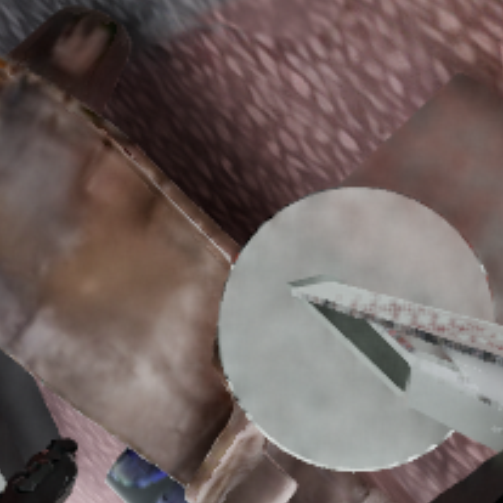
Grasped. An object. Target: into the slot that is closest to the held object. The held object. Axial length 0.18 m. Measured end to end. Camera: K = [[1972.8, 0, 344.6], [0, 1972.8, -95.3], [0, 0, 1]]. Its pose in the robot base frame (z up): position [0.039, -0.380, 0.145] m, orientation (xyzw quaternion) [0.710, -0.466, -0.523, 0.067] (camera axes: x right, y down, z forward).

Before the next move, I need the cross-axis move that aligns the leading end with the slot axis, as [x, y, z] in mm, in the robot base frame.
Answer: [0.5, 2.6, 0.4]

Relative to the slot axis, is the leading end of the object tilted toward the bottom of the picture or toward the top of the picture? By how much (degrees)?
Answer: 4° up

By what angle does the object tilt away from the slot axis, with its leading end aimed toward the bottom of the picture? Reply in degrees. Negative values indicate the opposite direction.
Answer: -4

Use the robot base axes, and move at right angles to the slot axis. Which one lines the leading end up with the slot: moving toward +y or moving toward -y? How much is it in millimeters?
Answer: 3 mm +y

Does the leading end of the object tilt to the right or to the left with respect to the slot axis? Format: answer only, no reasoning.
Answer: Left

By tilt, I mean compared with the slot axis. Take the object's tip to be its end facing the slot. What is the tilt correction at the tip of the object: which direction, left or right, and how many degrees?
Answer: Right, 13°

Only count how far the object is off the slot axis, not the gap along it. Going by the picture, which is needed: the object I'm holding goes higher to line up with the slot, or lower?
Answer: higher

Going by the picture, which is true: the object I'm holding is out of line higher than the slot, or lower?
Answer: lower

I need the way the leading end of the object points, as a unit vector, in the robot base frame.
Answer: [-0.87, 0.43, -0.23]

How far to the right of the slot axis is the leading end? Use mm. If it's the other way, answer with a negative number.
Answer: 2

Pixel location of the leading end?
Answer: (363, 335)

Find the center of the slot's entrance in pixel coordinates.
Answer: (356, 326)

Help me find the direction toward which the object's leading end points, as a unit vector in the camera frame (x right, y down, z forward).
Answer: [-0.17, 0.14, 0.97]

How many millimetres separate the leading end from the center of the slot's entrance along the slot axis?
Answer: Can't tell exactly from nearly end-on: probably 13 to 42 mm. A side view would settle it.

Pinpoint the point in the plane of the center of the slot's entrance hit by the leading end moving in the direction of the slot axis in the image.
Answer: (372, 337)

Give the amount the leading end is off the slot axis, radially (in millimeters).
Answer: 3
